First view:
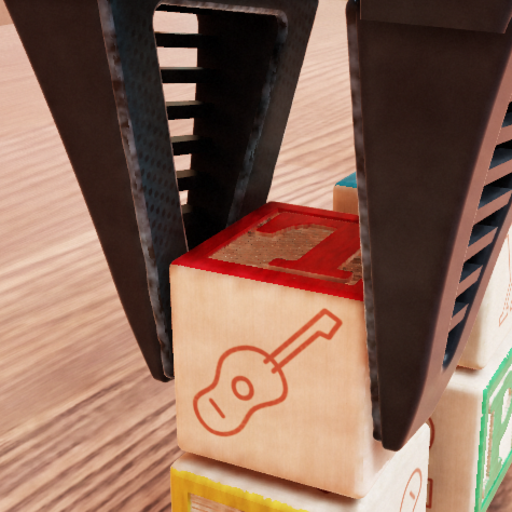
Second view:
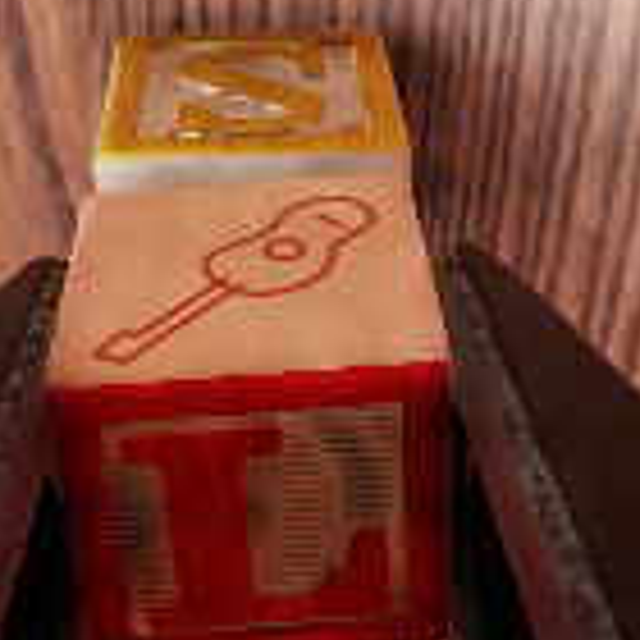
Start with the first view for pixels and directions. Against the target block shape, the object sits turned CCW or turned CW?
CCW
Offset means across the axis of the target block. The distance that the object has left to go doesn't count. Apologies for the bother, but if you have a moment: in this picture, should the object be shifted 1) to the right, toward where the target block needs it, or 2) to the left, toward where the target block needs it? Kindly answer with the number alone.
2
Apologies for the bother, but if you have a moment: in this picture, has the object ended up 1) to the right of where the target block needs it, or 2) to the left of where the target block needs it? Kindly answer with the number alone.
1
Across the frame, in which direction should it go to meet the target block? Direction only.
left
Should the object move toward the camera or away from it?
toward
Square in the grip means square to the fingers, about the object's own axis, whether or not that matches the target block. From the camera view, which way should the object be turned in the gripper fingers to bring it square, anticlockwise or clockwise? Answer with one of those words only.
clockwise
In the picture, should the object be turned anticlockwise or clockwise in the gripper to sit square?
clockwise
